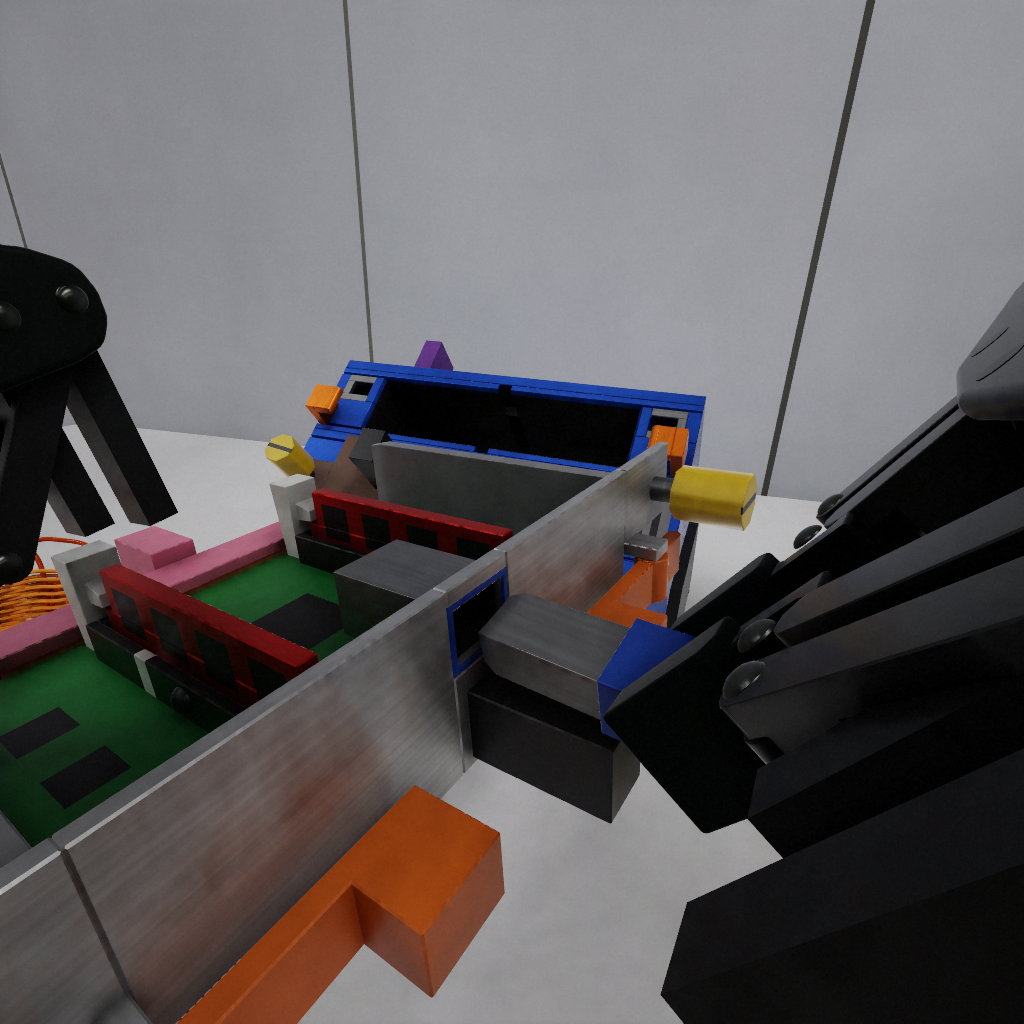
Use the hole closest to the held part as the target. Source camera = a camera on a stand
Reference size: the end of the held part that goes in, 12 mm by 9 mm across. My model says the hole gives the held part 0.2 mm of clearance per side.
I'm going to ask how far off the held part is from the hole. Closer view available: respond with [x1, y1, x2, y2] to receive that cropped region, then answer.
[400, 530, 650, 780]
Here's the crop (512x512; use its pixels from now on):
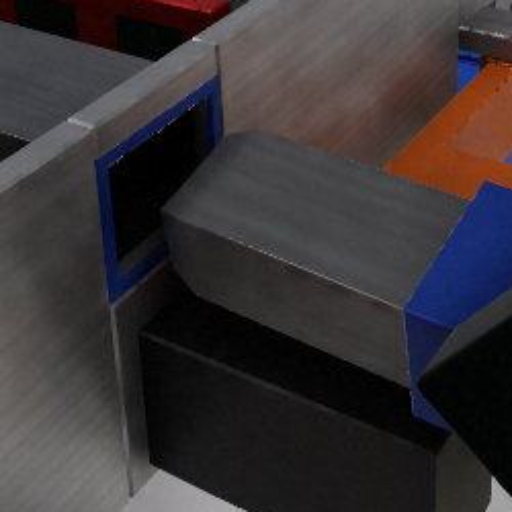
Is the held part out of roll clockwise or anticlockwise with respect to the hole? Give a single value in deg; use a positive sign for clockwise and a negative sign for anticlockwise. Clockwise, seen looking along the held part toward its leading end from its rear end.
-13
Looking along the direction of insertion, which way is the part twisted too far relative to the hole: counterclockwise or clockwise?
counterclockwise
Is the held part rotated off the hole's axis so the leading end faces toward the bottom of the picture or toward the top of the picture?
up
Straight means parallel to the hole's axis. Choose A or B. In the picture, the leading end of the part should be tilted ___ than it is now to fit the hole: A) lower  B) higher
A
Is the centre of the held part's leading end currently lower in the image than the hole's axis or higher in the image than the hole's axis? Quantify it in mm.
0 mm
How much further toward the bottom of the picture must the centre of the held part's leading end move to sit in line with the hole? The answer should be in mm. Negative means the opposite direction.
0
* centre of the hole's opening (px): (167, 186)
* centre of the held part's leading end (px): (199, 199)
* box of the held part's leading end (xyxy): [153, 124, 241, 277]
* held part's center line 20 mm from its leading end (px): (412, 281)
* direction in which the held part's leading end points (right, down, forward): [-0.82, -0.21, 0.53]
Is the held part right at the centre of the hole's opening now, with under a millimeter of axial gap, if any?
no
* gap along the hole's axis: 3 mm
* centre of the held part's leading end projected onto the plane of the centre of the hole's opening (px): (168, 189)
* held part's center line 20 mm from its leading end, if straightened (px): (412, 271)
